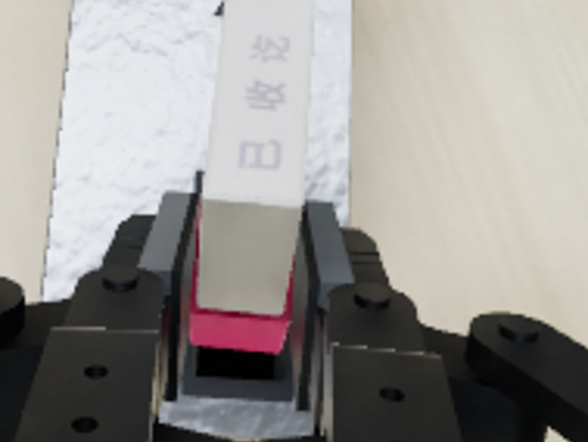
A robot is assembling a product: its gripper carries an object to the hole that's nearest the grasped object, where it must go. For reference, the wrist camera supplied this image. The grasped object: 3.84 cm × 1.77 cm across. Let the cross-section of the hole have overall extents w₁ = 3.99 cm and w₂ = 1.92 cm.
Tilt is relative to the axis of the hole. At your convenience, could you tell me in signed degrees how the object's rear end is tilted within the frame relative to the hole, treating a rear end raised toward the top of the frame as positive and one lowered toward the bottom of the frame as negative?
+11°
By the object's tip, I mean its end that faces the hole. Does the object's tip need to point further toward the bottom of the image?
No
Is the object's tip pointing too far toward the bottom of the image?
Yes
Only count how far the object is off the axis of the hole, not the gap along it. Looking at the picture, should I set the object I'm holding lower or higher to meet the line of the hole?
lower
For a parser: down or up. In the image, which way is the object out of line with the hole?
up
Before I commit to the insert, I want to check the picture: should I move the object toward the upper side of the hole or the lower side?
Move it toward the lower side in the picture.
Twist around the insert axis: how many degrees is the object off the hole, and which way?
3°, clockwise
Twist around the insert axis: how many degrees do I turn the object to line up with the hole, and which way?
3°, counterclockwise
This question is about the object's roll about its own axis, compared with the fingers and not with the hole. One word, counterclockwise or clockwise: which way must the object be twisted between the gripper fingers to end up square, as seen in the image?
counterclockwise
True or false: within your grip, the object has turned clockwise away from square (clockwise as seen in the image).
True
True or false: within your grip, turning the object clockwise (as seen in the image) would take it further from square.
True
